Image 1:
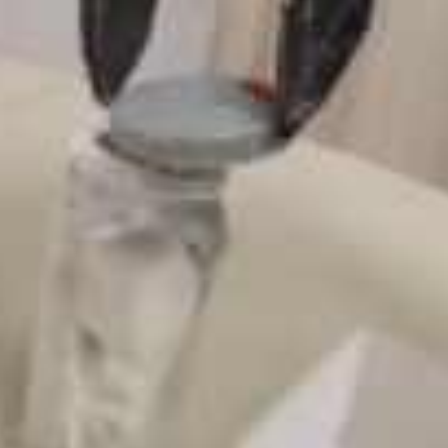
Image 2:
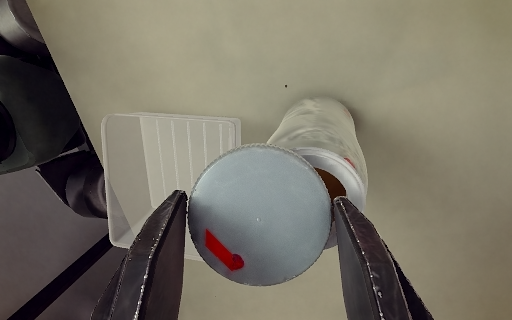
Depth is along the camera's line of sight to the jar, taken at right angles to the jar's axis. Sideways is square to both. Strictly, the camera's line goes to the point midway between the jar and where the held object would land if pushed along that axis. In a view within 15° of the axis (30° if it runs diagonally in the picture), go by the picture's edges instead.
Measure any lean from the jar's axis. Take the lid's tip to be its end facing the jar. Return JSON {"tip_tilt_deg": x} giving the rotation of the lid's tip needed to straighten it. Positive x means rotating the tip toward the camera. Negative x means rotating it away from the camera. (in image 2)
{"tip_tilt_deg": 16}

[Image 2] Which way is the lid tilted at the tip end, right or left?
Left

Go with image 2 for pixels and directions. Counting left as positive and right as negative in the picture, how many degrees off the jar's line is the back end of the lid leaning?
-6°

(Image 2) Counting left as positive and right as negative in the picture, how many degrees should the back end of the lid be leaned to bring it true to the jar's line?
6°

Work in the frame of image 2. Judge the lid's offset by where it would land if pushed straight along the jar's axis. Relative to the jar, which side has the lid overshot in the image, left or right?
Left

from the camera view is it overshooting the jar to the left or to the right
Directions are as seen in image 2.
to the left
